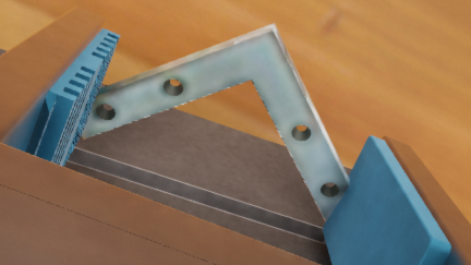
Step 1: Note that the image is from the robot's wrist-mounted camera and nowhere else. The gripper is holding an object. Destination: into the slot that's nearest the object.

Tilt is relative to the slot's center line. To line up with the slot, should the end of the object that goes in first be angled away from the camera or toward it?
toward
